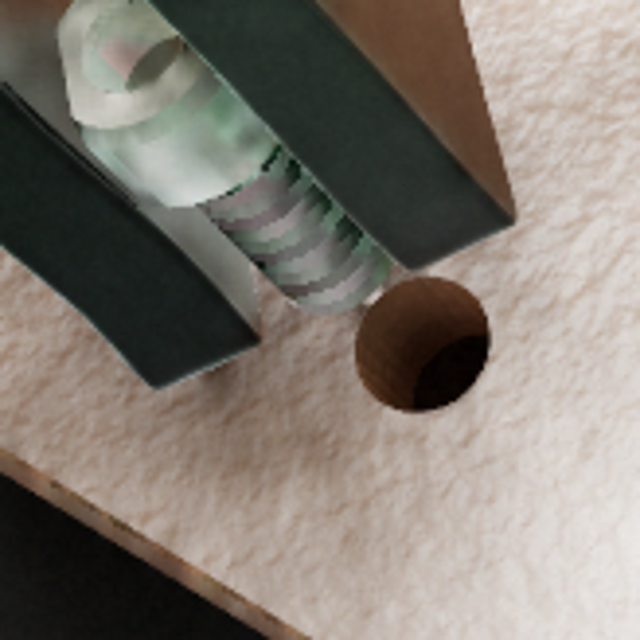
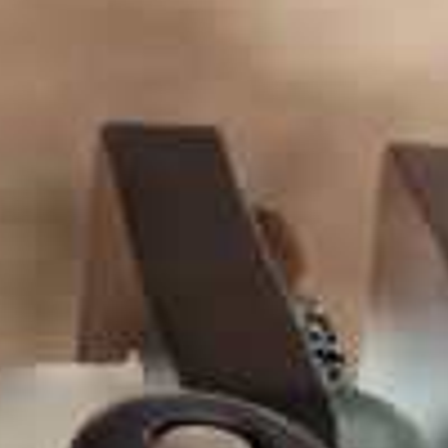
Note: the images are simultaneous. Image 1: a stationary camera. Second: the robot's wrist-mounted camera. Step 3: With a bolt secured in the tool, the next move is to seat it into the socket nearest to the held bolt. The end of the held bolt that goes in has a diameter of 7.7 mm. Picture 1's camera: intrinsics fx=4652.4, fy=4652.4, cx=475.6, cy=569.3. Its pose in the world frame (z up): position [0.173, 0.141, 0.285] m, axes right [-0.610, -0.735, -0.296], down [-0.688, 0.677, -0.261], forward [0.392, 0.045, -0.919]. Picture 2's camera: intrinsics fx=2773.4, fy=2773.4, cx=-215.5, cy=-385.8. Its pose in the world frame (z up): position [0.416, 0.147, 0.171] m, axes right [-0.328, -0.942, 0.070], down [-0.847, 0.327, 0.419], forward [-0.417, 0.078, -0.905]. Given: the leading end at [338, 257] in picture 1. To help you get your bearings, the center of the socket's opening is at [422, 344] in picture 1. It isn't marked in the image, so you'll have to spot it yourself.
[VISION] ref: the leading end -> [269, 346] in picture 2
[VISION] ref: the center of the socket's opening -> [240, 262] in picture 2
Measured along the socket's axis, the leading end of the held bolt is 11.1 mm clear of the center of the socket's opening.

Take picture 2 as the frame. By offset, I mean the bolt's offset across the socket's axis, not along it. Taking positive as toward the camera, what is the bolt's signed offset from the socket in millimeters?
+2.6 mm
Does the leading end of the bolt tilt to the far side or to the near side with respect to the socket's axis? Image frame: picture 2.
Far side
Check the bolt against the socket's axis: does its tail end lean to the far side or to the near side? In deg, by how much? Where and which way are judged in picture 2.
14° to the near side
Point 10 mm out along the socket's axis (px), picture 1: [370, 292]
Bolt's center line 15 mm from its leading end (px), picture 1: [218, 130]
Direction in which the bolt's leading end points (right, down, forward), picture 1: [0.43, 0.42, 0.80]
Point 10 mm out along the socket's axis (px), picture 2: [275, 365]
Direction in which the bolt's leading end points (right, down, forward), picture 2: [0.00, -0.20, 0.98]
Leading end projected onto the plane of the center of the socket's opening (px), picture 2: [229, 232]
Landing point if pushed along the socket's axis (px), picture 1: [397, 316]
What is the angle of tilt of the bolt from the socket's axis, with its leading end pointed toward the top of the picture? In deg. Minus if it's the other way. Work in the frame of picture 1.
-11
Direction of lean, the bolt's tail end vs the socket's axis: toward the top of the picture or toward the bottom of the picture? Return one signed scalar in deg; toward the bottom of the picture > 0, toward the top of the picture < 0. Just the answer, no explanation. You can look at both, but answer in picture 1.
-11
